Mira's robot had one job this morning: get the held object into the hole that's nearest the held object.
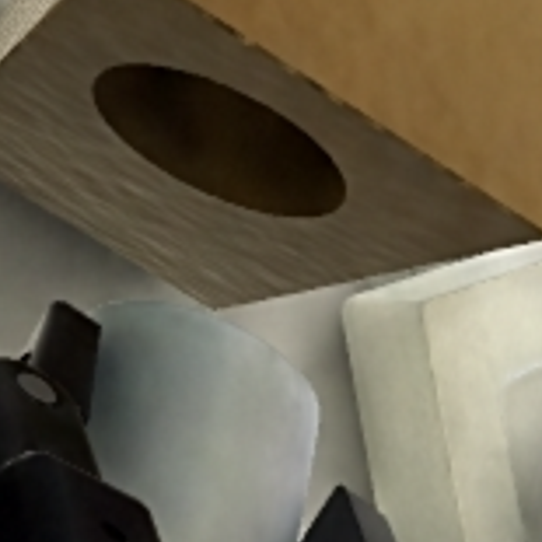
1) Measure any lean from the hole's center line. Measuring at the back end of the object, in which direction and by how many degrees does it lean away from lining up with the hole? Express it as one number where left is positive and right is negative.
-3°

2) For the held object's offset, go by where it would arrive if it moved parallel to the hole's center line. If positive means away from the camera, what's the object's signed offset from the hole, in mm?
+4.0 mm

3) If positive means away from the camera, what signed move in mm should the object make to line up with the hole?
-4.0 mm

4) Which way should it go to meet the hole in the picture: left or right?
Left

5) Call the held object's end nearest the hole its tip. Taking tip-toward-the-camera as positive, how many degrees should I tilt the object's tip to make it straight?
14 degrees

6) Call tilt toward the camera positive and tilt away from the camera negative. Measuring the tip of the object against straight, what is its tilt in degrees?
-14°
